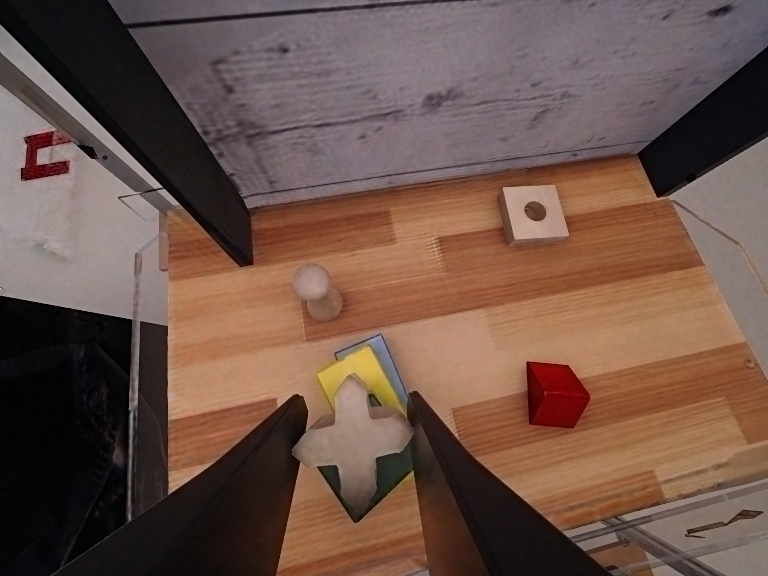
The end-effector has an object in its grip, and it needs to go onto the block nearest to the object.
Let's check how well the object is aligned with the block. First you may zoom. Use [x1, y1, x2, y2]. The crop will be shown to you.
[200, 276, 500, 576]
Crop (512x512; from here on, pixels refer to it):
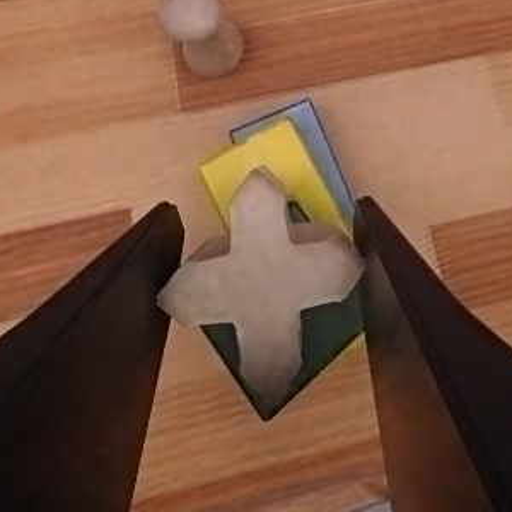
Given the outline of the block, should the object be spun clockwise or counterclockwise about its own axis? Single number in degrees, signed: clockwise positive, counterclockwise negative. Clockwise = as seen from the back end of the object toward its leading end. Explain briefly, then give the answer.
Across its leading end, its midline runs from (224, 214) to (316, 290)
Matched to the block, that would run from (234, 202) to (306, 302)
So it's rolled about 15° counterclockwise
Final answer: 15
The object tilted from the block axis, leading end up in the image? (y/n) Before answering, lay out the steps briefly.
Leading end at (269, 251)
20 mm back along its center line: (264, 274)
If it were straight, that would be at (265, 270)
The difference has a component of 3.6 px down in the image
At about 6.69 px/mm, that's 3.6 / 6.69 = 0.5 mm
Its back end leans asin(0.5 / 20) = 1° that way, so its leading end points up in the image
Final answer: Yes
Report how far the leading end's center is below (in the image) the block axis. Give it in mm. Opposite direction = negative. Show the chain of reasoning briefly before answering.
Leading end at (269, 251), block at (280, 306)
Gap along the axis ≈ 0.9 mm
Pushed straight on, it lands at (270, 250)
Its miss has a component of 55.8 px up in the image
Scale that way ≈ 5.47 px/mm
Offset = 55.8 / 5.47 = 10.2 mm
Final answer: -10.2
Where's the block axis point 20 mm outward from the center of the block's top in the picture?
(278, 339)
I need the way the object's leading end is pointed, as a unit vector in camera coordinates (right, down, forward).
[-0.04, 0.25, 0.97]
